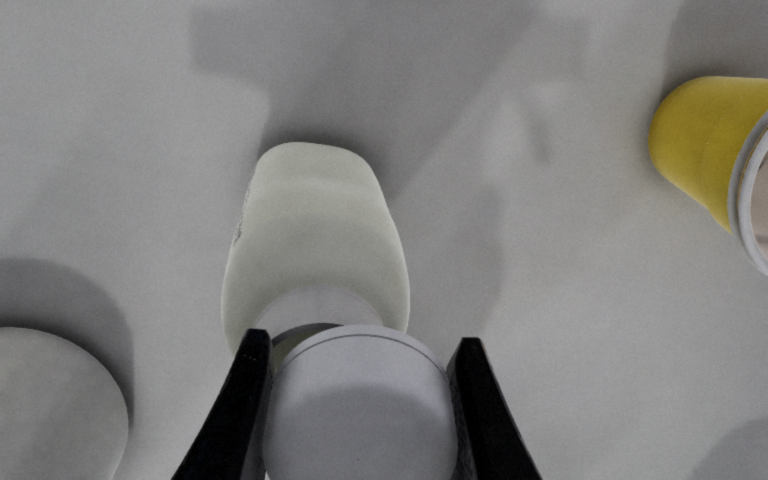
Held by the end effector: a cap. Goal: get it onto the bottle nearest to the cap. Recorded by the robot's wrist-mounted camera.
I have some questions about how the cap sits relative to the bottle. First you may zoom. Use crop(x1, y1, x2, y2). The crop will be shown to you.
crop(160, 110, 530, 480)
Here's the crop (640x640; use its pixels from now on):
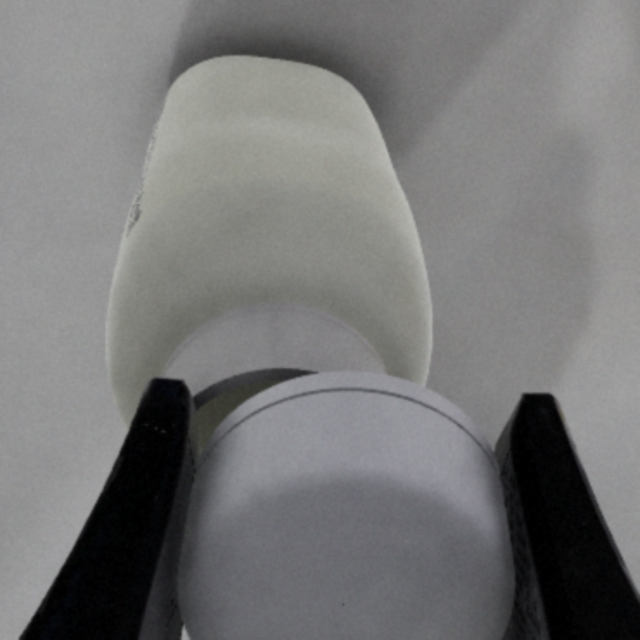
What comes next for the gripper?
Tilt the cap's tail end 5° right and 5° towards the camera, pivoting on its leading end. Move the cap 9 mm left. Then push it straight on.
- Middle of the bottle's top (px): (278, 484)
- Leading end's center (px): (347, 501)
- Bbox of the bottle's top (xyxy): [145, 368, 405, 592]
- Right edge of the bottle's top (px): (407, 469)
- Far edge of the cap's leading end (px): (358, 617)
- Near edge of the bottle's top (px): (265, 367)
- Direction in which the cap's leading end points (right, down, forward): [-0.03, -0.44, 0.90]
